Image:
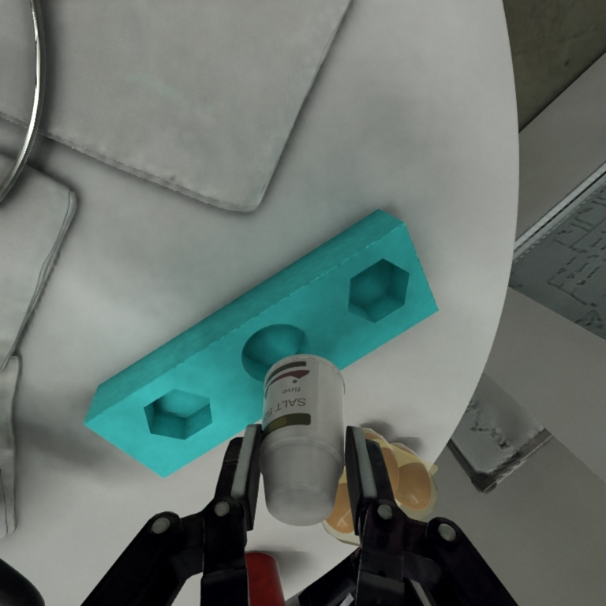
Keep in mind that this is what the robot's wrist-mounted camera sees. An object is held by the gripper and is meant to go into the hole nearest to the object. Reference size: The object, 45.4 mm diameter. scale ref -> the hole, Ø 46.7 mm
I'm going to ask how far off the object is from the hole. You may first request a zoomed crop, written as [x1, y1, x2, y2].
[130, 290, 430, 590]
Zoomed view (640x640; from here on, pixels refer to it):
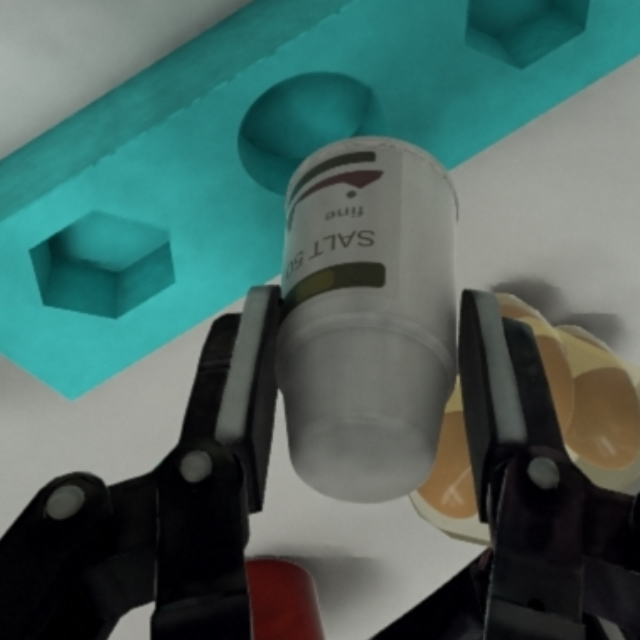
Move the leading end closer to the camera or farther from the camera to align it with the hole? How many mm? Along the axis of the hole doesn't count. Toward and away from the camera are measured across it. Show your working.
Leading end at (372, 204), hole at (314, 137)
Gap along the axis ≈ 36.4 mm
Pushed straight in, it lands at (342, 125)
Its miss has a component of 2.2 px closer to the camera
Scale that way ≈ 2.63 px/mm
Offset = 2.2 / 2.63 = 0.8 mm
So: 0.8 mm farther
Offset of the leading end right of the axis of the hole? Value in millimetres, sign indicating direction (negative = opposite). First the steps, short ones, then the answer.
Leading end at (372, 204), hole at (314, 137)
Gap along the axis ≈ 36.4 mm
Pushed straight in, it lands at (342, 125)
Its miss has a component of 30.8 px right
Scale that way ≈ 3.3 px/mm
Offset = 30.8 / 3.3 = 9.3 mm
So: 9.3
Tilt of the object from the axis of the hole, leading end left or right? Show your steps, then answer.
Leading end at (372, 204)
50 mm back along its center line: (369, 373)
If it were straight, that would be at (431, 364)
The difference has a component of 62.0 px left
At about 4.9 px/mm, that's 62.0 / 4.9 = 12.7 mm
Its rear end leans asin(12.7 / 50) = 15° that way, so its leading end points right
So: right
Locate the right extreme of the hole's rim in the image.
(386, 112)
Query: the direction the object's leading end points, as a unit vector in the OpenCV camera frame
[0.01, -0.49, 0.87]
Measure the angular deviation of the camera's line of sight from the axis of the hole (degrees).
37
